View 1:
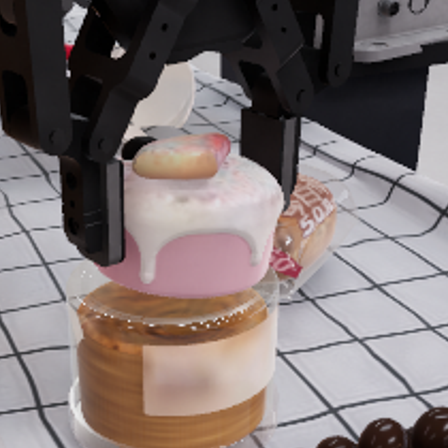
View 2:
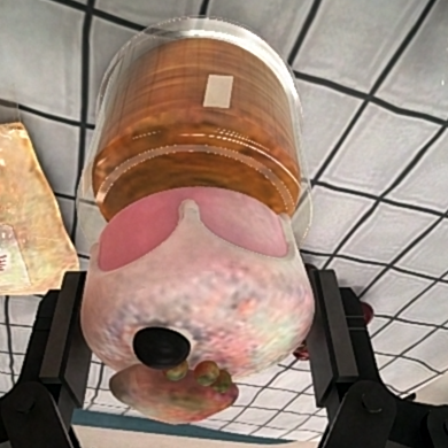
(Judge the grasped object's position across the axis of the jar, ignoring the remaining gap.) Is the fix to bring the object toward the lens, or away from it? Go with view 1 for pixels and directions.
Away from the lens, 2.9 mm.
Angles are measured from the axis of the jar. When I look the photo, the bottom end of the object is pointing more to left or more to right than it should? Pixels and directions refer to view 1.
left
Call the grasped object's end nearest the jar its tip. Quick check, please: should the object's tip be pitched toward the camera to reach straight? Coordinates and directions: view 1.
No
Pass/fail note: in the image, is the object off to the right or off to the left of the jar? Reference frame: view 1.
Off to the right
